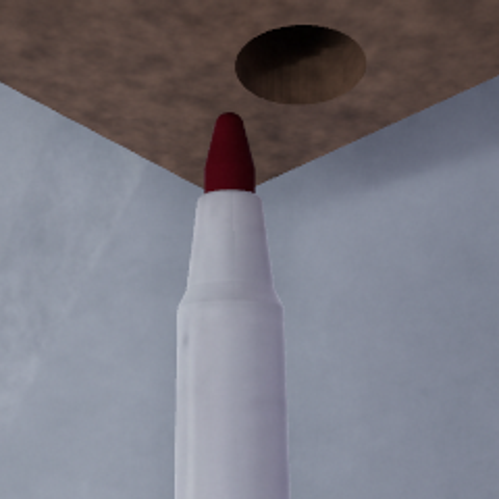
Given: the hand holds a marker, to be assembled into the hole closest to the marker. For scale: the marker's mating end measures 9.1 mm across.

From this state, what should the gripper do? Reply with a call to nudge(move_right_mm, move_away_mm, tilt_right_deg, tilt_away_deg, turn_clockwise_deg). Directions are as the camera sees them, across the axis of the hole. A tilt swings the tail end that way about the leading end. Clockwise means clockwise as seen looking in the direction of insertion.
nudge(5.3, -1.6, 0, -14, 0)
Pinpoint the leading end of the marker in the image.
[229, 114]
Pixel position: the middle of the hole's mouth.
[300, 67]
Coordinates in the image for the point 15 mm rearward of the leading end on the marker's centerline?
[231, 314]
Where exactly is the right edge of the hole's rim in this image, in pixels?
[366, 66]
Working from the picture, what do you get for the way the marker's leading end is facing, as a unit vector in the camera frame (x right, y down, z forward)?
[-0.01, -1.00, -0.01]
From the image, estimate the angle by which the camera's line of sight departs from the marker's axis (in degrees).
71
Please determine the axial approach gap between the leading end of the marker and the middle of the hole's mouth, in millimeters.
2.8
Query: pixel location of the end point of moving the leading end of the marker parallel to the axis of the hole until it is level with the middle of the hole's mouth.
[229, 80]
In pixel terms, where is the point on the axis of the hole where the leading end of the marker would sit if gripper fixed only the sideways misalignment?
[300, 100]
